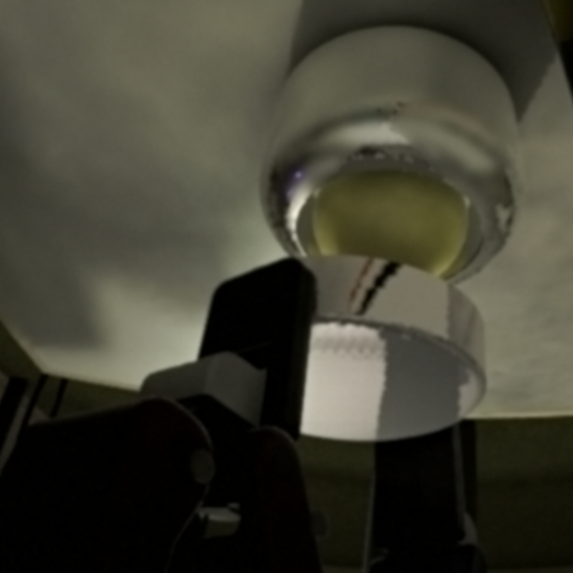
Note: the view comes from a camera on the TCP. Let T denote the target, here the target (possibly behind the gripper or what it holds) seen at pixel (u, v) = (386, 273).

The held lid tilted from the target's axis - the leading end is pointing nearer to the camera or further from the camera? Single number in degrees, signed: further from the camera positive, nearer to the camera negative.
0

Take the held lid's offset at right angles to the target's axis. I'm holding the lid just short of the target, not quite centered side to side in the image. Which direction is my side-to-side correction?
Rightward.

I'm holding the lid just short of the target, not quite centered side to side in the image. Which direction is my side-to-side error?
Leftward.
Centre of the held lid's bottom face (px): x=348, y=335
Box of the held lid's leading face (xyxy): [216, 254, 484, 392]
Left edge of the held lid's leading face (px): x=217, y=321
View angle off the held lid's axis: 60°
